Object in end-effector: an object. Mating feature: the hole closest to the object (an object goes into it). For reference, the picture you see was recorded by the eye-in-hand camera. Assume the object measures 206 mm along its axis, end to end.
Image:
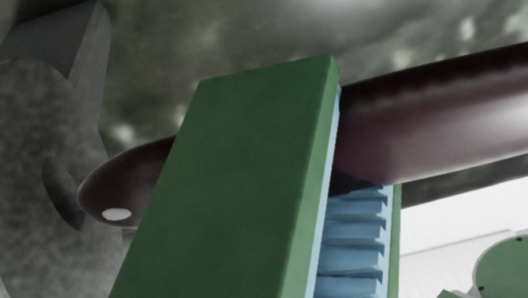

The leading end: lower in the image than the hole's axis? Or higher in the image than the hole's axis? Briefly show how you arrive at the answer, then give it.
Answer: Leading end at (87, 204), hole at (64, 193)
Gap along the axis ≈ 4.5 mm
Pushed straight in, it lands at (67, 210)
Its miss has a component of 16.8 px down in the image
Scale that way ≈ 4.9 px/mm
Offset = 16.8 / 4.9 = 3.4 mm
Answer: Lower
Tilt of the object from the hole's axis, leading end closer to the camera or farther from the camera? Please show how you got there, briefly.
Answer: If it were straight, the object would be seen about 66° from end-on
It's seen about 46° from end-on
Its back end leans 66 - 46 = 20° closer to the camera, so its leading end points farther from the camera
Answer: Farther
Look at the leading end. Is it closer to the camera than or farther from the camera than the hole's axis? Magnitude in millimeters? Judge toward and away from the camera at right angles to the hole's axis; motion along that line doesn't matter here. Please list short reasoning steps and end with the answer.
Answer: Leading end at (87, 204), hole at (64, 193)
Gap along the axis ≈ 4.5 mm
Pushed straight in, it lands at (67, 210)
Its miss has a component of 0.9 px closer to the camera
Scale that way ≈ 2.17 px/mm
Offset = 0.9 / 2.17 = 0.4 mm
Answer: Closer, 0.4 mm
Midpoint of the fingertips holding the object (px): (300, 129)
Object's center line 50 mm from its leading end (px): (309, 149)
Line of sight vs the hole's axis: 64 deg
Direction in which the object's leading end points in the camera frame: [-0.82, 0.32, 0.48]
